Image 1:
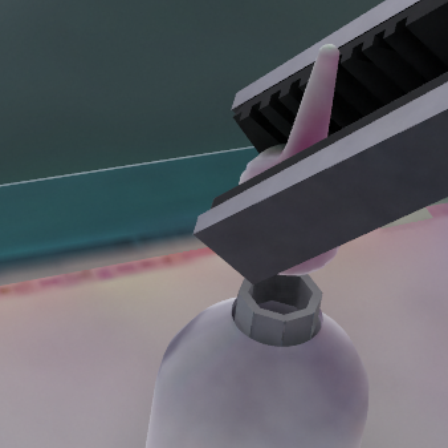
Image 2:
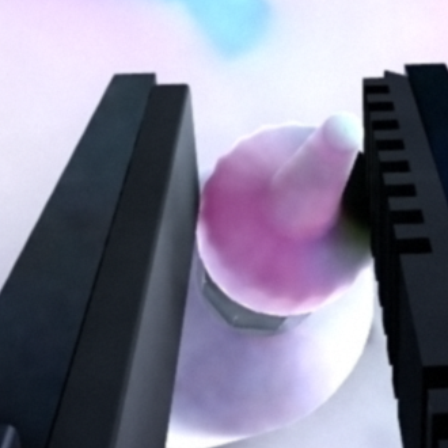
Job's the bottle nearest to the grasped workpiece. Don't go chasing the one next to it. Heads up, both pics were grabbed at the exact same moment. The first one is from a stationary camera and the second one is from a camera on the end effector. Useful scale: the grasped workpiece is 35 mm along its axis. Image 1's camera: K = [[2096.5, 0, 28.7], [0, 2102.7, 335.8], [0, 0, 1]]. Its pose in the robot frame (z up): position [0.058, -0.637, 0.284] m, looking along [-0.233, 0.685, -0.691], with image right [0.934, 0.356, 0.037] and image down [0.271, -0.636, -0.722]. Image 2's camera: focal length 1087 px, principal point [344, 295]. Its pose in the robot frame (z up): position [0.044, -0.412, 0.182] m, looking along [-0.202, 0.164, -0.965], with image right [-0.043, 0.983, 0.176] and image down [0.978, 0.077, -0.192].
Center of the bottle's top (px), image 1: [280, 292]
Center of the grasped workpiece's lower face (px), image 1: [283, 238]
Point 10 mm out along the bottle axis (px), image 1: [288, 242]
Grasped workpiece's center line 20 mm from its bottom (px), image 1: [308, 134]
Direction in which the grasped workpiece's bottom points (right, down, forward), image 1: [-0.09, 0.70, 0.71]
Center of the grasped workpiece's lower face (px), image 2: [281, 231]
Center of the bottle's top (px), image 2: [263, 263]
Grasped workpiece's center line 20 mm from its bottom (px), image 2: [307, 182]
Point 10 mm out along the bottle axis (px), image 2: [273, 240]
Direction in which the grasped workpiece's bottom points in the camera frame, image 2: [-0.16, 0.13, 0.98]
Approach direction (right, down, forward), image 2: [-0.18, 0.19, 0.97]
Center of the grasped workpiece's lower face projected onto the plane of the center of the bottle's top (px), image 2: [269, 255]
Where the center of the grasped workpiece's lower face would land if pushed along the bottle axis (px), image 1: [275, 288]
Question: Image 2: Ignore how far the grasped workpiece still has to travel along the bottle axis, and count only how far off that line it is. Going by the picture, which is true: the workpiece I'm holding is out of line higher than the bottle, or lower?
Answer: higher
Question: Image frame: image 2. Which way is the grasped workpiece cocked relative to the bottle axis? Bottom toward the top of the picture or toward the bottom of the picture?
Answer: Up
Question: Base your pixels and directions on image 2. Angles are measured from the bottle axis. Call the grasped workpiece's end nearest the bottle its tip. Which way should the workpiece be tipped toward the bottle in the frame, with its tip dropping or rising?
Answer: dropping
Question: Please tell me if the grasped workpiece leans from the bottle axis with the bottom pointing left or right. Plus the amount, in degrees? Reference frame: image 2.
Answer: 1° right
